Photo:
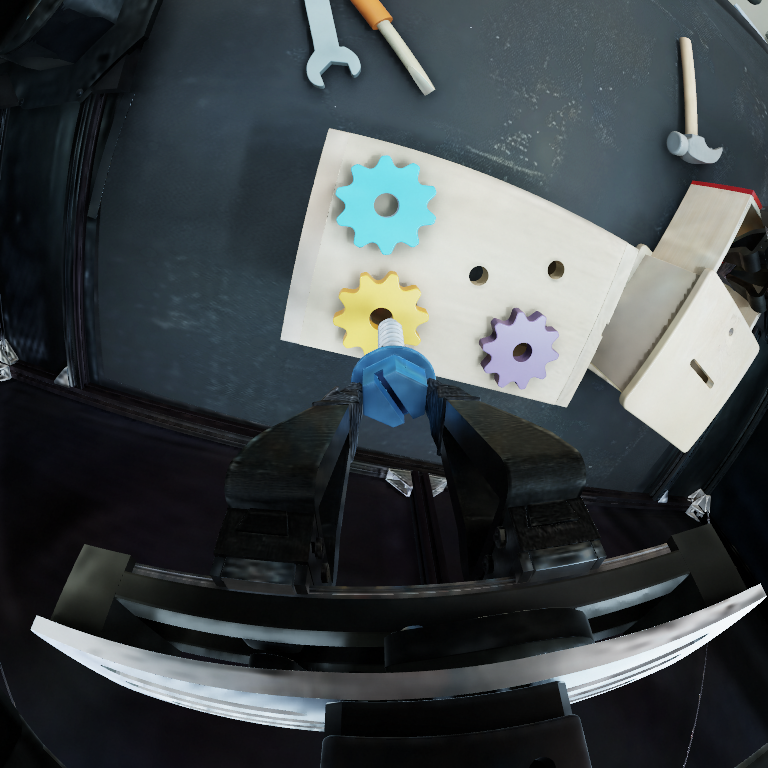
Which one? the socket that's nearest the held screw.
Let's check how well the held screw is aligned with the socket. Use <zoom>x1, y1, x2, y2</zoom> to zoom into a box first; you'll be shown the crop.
<zoom>340, 270, 440, 370</zoom>
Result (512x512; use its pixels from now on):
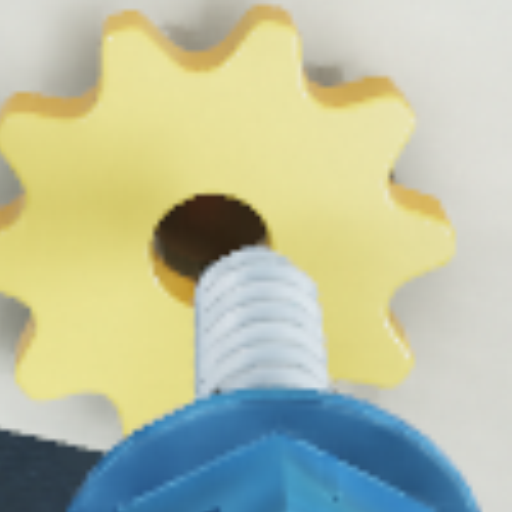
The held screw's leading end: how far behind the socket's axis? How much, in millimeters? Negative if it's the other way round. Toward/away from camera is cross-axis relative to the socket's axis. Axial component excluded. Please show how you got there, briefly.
Leading end at (249, 296), socket at (211, 252)
Gap along the axis ≈ 19.5 mm
Pushed straight in, it lands at (239, 233)
Its miss has a component of 14.6 px toward the viewer
Scale that way ≈ 8.66 px/mm
Offset = 14.6 / 8.66 = 1.7 mm
Final answer: -1.7
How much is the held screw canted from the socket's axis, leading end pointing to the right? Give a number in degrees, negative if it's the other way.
3
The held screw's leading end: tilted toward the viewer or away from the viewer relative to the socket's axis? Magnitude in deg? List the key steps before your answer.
If it were straight, the held screw would be seen about 21° from end-on
It's seen about 28° from end-on
Its tail end leans 28 - 21 = 7° away from the viewer, so its leading end points toward the viewer
Final answer: Toward, 7 degrees
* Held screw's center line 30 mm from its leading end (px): (259, 458)
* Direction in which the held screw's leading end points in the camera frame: [-0.02, -0.59, 0.81]
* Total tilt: 8 degrees
